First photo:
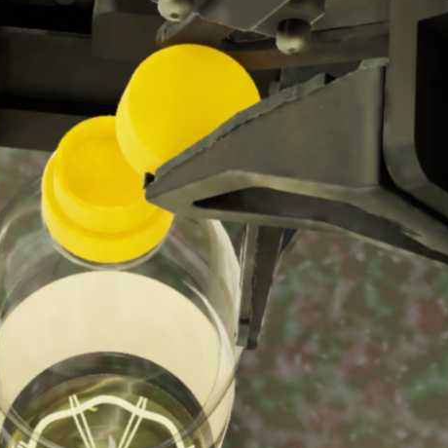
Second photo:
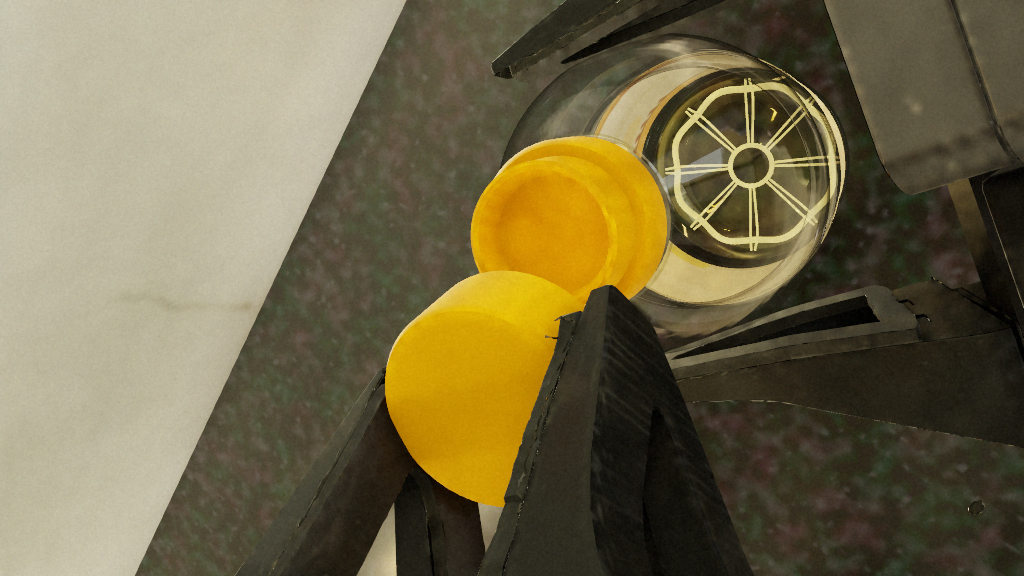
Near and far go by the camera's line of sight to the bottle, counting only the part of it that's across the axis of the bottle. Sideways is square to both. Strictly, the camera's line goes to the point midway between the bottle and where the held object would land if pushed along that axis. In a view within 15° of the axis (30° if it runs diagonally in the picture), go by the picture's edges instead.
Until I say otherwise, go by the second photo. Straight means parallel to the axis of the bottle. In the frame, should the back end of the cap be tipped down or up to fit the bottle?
up
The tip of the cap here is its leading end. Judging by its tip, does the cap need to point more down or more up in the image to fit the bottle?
down
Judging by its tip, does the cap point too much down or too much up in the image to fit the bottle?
up
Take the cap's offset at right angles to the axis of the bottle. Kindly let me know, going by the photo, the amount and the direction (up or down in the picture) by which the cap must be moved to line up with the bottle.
Up, 15.6 mm
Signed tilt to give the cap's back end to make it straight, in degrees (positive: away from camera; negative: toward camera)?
-6.9°
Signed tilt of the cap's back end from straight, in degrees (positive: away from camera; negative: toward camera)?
+6.9°
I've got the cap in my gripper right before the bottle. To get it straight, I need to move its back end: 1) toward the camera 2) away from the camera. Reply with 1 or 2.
1
